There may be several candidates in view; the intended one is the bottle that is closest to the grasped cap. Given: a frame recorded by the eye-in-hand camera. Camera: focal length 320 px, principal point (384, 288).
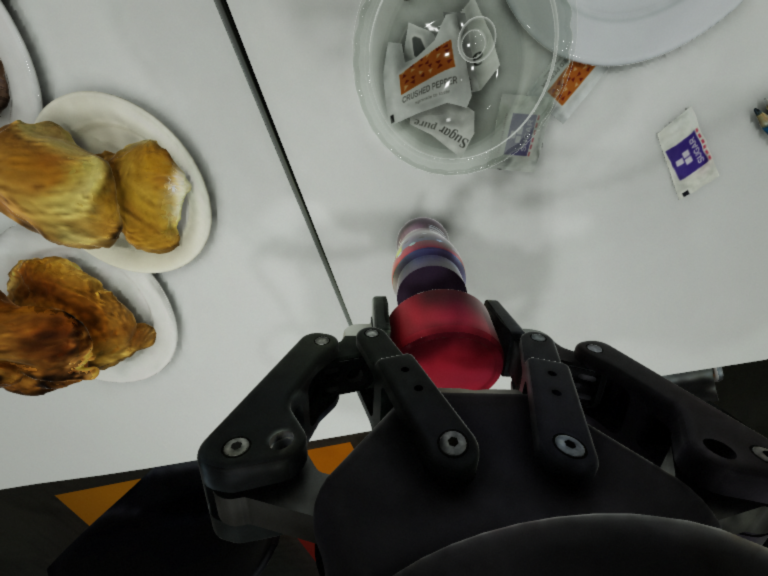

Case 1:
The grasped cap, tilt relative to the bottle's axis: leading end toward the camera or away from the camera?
toward
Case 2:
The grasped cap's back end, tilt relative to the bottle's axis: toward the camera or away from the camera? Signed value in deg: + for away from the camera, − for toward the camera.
11
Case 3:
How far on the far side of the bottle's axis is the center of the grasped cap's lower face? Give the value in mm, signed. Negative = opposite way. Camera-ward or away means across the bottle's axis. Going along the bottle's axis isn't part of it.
-0.4
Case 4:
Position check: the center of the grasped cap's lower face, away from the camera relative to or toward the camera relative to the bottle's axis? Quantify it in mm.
toward, 0.4 mm
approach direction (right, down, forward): [0.05, -0.43, 0.90]
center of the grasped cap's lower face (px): (437, 329)
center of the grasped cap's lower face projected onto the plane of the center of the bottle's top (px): (431, 297)
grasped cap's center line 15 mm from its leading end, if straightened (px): (440, 347)
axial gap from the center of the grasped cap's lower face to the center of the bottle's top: 34.6 mm
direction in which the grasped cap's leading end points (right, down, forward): [0.01, -0.59, 0.80]
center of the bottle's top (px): (431, 297)
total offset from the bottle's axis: 0.4 mm
